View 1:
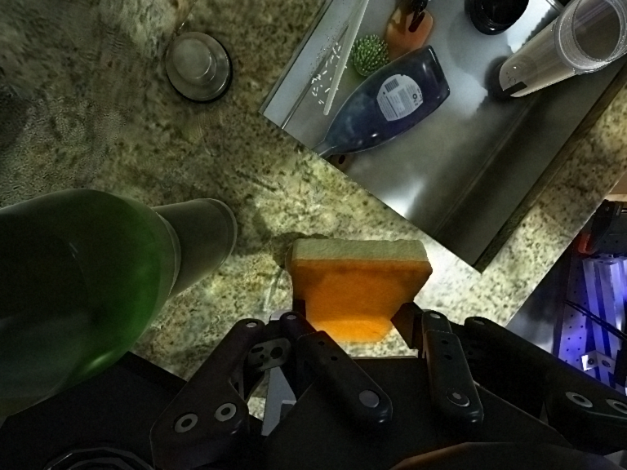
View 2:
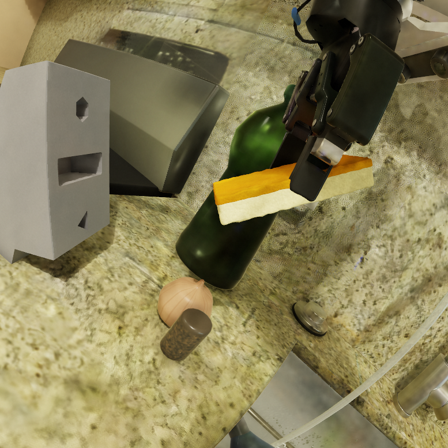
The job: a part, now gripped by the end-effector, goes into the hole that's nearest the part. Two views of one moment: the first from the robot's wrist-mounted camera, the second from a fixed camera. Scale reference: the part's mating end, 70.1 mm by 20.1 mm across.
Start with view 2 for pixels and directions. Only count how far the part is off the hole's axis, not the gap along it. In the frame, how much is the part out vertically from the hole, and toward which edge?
18 mm, toward the bottom edge
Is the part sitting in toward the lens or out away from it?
in
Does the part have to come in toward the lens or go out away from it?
out
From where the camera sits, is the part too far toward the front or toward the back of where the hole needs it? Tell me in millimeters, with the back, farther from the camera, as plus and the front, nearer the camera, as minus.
-2 mm
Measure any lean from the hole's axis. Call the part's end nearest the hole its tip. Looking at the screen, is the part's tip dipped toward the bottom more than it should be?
Yes
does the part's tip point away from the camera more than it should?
no
